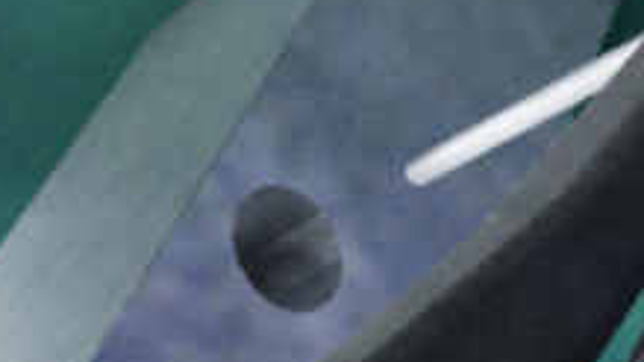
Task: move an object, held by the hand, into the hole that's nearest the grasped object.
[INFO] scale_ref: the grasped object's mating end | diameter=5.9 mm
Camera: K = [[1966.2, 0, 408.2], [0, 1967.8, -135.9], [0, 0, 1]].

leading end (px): [413, 174]
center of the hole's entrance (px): [288, 247]
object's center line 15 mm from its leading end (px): [519, 117]
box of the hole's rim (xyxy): [232, 185, 341, 312]
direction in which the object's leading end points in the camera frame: [-0.59, 0.43, 0.69]
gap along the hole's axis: 8.5 mm
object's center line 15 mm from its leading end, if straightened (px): [523, 105]
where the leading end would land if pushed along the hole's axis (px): [356, 211]
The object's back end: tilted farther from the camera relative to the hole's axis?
no
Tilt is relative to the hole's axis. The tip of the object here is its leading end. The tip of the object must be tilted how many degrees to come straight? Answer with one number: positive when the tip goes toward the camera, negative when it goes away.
+5°
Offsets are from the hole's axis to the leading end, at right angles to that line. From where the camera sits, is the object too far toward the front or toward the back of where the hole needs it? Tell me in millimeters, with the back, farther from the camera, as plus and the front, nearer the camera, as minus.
+9.5 mm
